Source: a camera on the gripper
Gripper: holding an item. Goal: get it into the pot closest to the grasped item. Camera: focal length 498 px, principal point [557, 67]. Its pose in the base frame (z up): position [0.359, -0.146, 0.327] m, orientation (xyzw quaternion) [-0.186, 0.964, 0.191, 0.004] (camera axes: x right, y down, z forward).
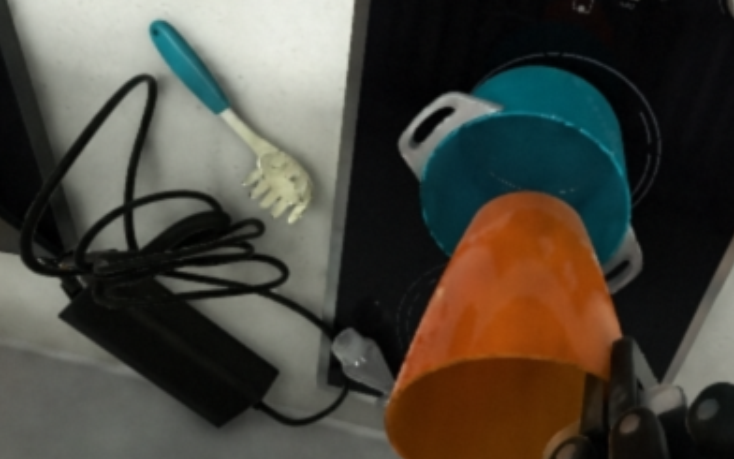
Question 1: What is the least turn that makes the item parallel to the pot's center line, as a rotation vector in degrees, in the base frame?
[5, 6, 0]

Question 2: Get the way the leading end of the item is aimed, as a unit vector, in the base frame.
[0.11, -0.08, -0.99]

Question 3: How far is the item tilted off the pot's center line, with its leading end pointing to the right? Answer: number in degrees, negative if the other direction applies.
-6

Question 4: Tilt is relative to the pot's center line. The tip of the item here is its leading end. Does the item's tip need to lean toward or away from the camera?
It needs to lean away from the camera.

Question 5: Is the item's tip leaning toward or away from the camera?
It's leaning toward the camera.

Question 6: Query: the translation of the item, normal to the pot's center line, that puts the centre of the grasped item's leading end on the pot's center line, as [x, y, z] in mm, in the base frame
[1.4, 19.8, 0.0]

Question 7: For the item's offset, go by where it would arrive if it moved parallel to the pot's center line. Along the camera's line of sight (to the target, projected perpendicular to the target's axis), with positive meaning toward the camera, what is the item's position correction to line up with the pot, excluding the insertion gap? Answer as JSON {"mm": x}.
{"mm": -19.2}

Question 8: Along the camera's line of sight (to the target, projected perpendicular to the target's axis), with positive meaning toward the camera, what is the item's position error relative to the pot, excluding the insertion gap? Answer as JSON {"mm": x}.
{"mm": 19.2}

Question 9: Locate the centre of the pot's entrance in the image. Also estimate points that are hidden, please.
[523, 207]

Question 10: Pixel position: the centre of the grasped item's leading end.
[528, 233]

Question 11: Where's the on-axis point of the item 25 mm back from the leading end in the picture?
[524, 282]

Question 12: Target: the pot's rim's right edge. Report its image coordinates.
[625, 228]

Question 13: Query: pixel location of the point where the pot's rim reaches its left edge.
[422, 185]

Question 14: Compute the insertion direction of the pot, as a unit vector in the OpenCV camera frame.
[0.08, -0.37, 0.93]

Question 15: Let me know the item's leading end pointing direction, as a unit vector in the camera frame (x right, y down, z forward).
[0.00, -0.47, 0.88]

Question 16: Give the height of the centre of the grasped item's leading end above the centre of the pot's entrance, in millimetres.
42.0

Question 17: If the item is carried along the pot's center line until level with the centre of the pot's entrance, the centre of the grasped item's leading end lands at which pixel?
[538, 179]

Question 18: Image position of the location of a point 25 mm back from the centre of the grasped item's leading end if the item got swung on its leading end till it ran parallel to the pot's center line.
[519, 276]
